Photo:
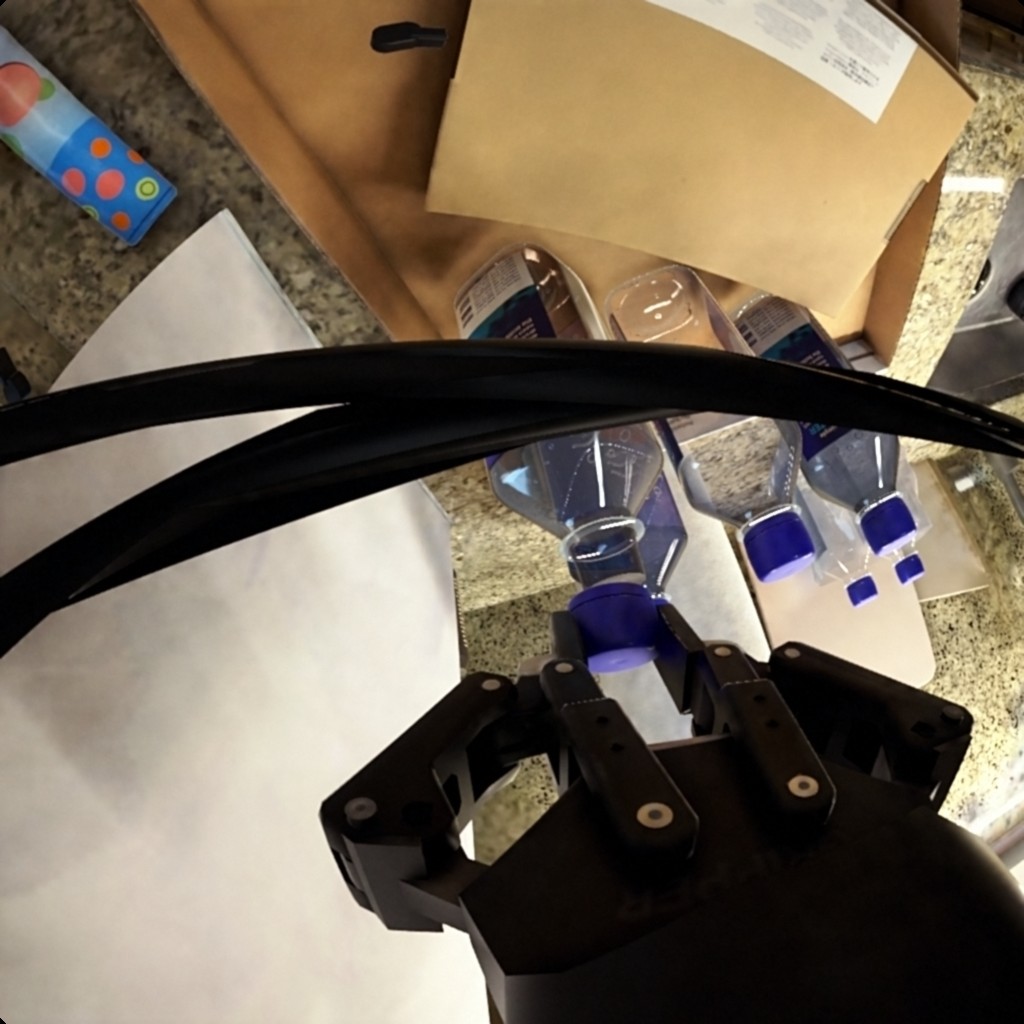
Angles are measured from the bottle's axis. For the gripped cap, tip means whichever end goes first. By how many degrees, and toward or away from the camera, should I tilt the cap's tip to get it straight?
7 degrees, toward the camera.
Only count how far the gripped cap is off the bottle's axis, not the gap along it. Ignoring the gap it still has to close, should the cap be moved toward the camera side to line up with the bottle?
No
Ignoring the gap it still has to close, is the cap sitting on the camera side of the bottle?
Yes
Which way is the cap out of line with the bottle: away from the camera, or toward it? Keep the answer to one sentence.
It is out of line toward the camera.
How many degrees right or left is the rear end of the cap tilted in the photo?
6° left.
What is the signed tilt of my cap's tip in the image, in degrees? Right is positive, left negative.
6°
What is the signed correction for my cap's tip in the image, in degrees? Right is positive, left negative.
-6°
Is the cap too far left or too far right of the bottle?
left
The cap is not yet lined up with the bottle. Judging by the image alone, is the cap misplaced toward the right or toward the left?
Toward the left
